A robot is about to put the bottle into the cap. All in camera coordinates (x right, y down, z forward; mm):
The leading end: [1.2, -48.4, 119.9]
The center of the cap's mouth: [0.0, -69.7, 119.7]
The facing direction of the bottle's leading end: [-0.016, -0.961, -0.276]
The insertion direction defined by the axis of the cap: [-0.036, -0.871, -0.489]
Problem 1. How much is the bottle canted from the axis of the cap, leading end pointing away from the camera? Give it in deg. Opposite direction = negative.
+13.3

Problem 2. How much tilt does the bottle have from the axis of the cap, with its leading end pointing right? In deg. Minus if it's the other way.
+1.0

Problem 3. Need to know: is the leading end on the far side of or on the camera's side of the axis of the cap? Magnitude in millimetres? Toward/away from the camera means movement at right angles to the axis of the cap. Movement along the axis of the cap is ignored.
camera's side, 10.3 mm
